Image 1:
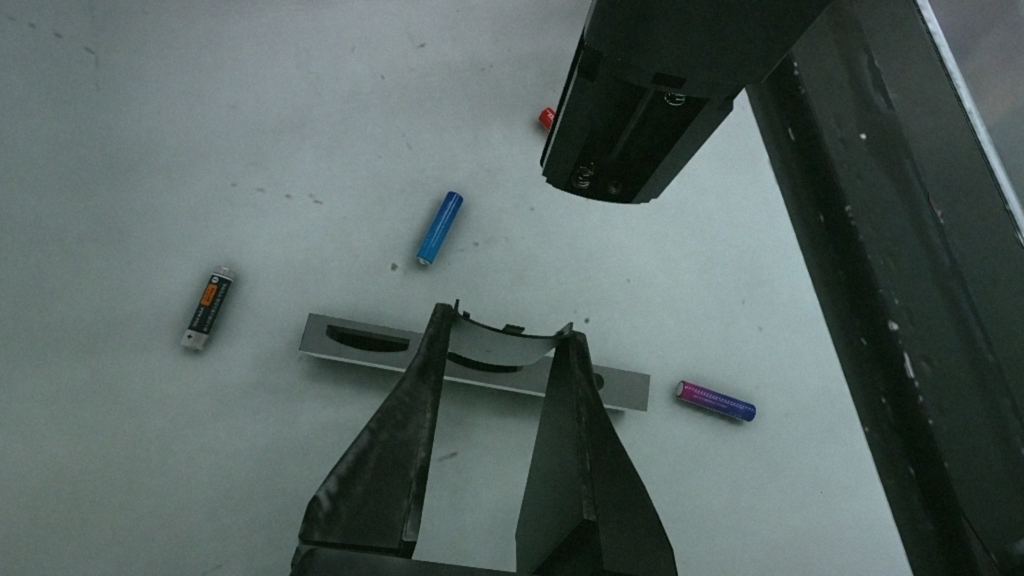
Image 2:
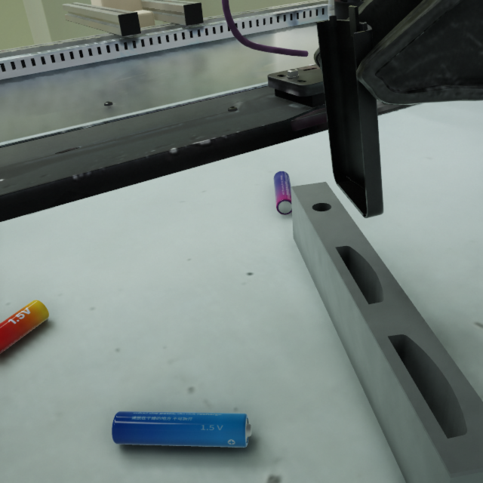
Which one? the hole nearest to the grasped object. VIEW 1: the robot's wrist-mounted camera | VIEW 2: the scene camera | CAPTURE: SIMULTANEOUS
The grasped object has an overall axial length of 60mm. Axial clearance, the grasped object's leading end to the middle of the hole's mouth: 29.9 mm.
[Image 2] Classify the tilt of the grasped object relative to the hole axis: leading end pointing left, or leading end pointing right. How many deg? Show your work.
Leading end at (361,197)
50 mm back along its center line: (348,45)
If it were straight, that would be at (365,43)
The difference has a component of 16.7 px left
At about 3.47 px/mm, that's 16.7 / 3.47 = 4.8 mm
Its top leans asin(4.8 / 50) = 6° that way, so its leading end points right
=> 6° right
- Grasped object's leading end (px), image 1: (489,354)
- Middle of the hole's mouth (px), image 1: (483,361)
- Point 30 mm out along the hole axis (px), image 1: (488,356)
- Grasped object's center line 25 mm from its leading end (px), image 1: (498,342)
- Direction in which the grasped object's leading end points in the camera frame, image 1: [-0.18, 0.30, 0.94]
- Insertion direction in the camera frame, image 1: [-0.12, 0.23, 0.96]
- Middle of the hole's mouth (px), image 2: (362,271)
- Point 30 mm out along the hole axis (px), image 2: (364,197)
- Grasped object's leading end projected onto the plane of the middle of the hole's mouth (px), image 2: (359,271)
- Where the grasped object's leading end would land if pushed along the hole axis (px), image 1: (484,360)
